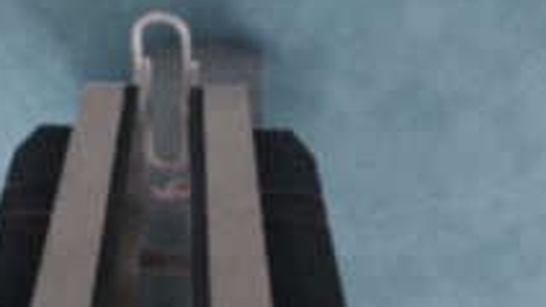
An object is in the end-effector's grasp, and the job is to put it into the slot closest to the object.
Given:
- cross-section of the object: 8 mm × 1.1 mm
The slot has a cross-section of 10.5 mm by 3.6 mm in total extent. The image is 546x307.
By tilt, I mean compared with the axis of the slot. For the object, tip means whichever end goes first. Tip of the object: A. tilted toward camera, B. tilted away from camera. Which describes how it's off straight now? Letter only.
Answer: B
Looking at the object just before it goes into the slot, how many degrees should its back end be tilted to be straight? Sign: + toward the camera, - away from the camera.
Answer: -2°
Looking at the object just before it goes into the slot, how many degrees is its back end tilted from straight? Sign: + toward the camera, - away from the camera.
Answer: +2°
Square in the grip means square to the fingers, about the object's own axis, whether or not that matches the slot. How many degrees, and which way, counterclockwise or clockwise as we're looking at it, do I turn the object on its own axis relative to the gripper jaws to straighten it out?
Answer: 8 degrees counterclockwise
